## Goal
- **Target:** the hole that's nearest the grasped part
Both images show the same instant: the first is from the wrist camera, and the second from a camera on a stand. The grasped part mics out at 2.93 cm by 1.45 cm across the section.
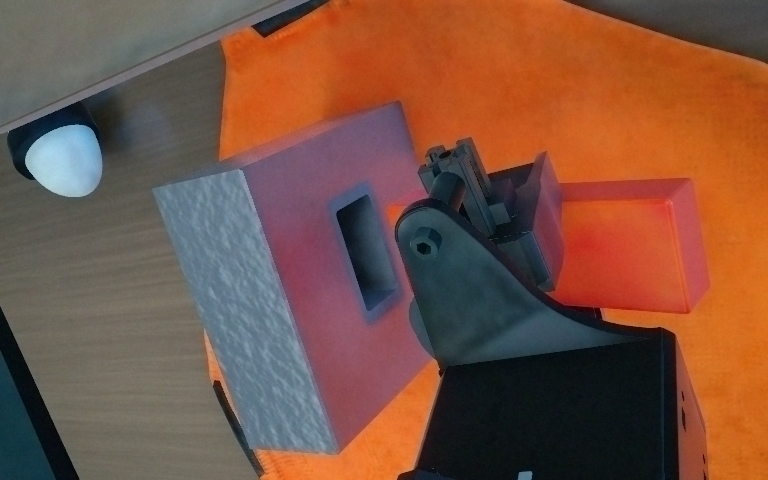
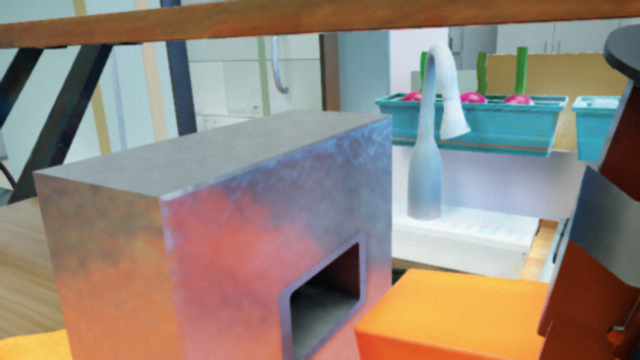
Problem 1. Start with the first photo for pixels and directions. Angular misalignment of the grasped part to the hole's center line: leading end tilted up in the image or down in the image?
up
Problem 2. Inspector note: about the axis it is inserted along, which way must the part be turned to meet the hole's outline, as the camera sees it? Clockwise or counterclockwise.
clockwise
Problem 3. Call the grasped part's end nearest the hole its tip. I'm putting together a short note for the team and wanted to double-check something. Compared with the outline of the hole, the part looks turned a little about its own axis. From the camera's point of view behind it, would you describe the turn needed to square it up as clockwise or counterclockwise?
Clockwise
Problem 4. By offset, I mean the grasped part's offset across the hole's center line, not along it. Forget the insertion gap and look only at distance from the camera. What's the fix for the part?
Move it toward the camera.
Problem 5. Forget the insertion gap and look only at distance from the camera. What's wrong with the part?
Too far from the camera.
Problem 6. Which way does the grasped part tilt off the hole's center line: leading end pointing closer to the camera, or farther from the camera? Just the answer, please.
farther
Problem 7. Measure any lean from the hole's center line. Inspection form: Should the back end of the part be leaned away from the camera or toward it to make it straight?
The back end should be leaned 8° away from the camera.
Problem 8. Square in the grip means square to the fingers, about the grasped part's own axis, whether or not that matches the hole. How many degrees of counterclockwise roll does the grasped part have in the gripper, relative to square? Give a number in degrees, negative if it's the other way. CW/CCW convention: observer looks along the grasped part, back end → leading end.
-13
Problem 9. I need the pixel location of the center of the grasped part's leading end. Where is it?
(411, 241)
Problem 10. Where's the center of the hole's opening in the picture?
(367, 252)
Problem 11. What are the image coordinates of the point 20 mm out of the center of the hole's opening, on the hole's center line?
(420, 245)
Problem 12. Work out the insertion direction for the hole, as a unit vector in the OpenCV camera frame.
[-0.81, 0.10, 0.58]
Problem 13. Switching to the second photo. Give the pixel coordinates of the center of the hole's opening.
(329, 297)
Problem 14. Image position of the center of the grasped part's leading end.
(387, 320)
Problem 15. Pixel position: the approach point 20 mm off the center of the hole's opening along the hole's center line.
(402, 318)
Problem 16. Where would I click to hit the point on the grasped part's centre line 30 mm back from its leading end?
(516, 344)
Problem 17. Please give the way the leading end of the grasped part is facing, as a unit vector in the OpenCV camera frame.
[-0.80, 0.02, 0.60]
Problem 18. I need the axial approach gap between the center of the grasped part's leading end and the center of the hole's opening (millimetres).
15.7 mm
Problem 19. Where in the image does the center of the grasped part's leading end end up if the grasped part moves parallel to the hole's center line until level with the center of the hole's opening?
(331, 304)
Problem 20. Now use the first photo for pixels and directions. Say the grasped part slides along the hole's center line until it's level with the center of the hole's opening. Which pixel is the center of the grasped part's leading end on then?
(371, 246)
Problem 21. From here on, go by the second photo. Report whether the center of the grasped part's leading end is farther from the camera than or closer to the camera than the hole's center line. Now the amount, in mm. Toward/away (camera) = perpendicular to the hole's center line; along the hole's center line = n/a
farther, 2.1 mm
